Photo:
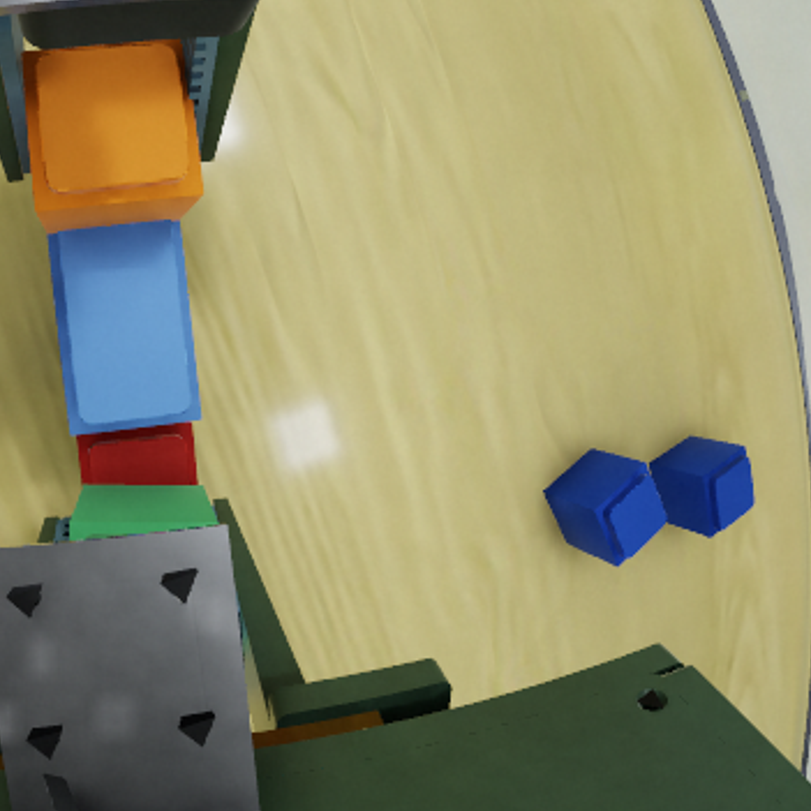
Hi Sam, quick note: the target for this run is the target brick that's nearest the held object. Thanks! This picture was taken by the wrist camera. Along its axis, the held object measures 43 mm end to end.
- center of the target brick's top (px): (141, 489)
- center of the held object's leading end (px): (143, 542)
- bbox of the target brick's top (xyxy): [85, 434, 195, 542]
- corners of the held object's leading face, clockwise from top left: (83, 484), (203, 484), (201, 597), (84, 596)
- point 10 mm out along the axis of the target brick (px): (144, 498)

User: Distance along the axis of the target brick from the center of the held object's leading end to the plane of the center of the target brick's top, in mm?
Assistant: Can't tell exactly when looking along the axis: probably 0 to 19 mm. A look from the side would settle it.
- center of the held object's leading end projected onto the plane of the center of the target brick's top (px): (142, 538)
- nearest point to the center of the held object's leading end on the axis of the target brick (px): (142, 492)

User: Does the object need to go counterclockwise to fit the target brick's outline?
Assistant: Yes

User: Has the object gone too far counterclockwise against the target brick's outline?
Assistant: No

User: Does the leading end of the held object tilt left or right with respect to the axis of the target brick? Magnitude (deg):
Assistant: 4° right

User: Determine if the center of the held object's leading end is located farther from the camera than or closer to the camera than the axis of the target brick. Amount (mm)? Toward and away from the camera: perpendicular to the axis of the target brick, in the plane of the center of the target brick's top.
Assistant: 14 mm farther
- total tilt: 4°
